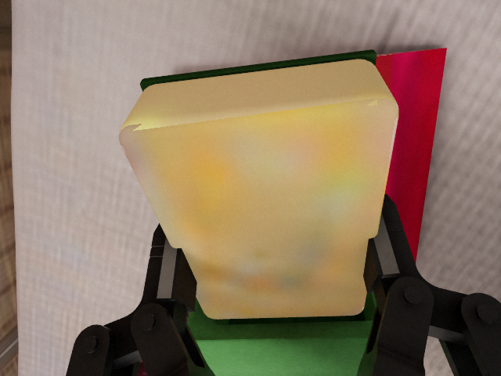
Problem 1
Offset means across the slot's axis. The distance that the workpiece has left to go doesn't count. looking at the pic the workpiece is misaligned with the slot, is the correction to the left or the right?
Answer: to the right
